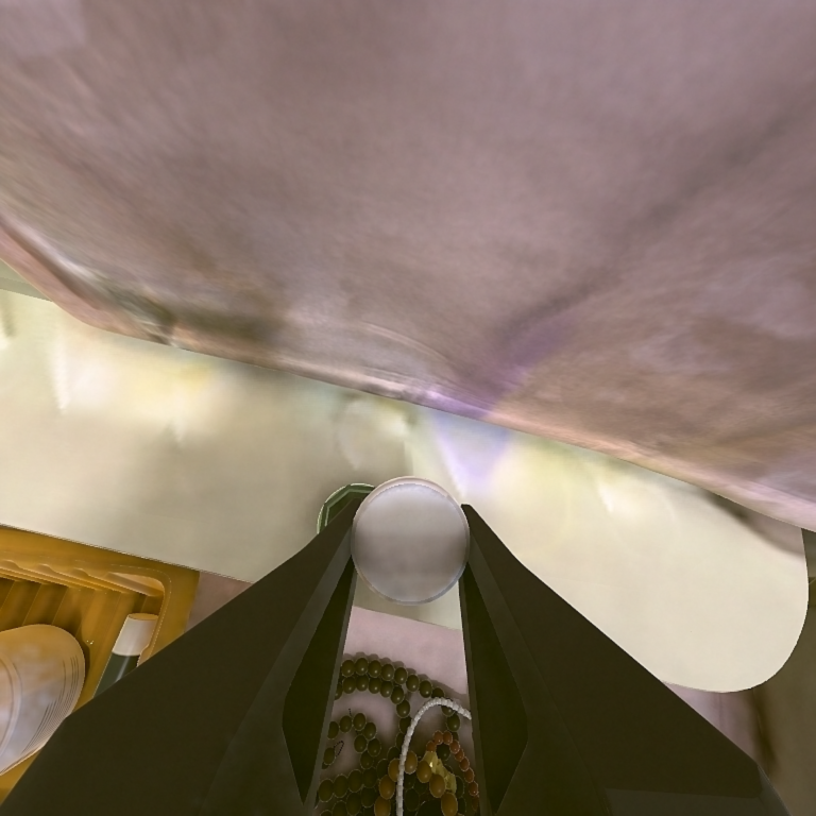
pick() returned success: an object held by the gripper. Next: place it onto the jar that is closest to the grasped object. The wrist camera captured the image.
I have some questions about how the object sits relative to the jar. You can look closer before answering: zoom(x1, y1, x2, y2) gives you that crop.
zoom(200, 430, 480, 710)
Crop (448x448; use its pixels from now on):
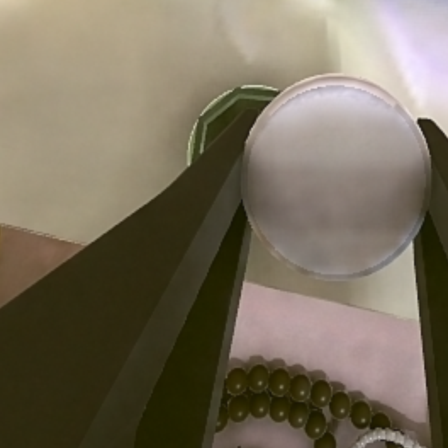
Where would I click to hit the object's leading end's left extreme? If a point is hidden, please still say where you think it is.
[245, 163]
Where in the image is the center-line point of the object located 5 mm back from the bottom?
[335, 171]
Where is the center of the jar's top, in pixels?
[253, 148]
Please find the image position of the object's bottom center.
[335, 165]
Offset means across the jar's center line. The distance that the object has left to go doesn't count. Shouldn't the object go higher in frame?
Yes
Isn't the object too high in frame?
No
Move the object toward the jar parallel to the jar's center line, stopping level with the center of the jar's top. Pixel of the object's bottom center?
[322, 170]
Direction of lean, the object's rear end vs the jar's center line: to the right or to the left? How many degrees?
Left, 6.9 degrees
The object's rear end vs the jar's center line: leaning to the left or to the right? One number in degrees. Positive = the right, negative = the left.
-6.9
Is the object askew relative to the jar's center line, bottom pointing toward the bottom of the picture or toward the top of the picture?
Up
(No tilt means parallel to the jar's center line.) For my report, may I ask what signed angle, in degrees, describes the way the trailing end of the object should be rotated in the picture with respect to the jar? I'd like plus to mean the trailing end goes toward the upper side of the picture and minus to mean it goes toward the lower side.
+12.4°
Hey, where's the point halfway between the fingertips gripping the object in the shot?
[337, 137]
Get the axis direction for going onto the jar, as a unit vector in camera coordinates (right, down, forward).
[-0.12, 0.38, 0.92]
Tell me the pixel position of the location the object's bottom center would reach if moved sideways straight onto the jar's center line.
[252, 139]
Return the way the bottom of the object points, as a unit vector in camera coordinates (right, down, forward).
[0.00, 0.18, 0.98]
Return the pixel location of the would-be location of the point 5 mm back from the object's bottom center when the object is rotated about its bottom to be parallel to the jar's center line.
[339, 164]
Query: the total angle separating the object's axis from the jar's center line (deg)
14.2 degrees
